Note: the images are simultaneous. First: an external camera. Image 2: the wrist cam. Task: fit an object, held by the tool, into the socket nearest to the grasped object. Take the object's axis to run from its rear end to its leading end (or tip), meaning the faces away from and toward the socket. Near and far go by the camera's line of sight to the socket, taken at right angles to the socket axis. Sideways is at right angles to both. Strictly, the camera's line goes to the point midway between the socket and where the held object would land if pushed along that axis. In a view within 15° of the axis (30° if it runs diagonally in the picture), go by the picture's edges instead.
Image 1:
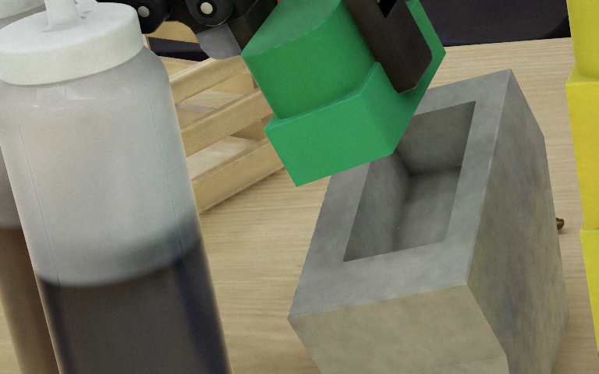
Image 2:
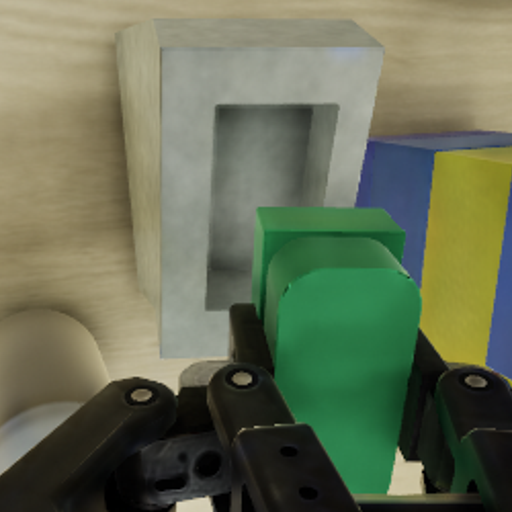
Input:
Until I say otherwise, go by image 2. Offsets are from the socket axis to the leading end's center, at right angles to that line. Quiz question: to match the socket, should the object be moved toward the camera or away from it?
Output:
Toward it

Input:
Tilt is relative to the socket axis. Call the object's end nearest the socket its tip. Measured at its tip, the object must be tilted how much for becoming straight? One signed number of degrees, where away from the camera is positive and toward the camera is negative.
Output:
-13°

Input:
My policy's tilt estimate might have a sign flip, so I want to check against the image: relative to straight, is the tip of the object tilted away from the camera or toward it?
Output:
The tip is tilted away from the camera.

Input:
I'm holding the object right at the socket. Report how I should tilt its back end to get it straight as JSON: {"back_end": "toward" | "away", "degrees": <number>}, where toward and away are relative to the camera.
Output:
{"back_end": "away", "degrees": 13}
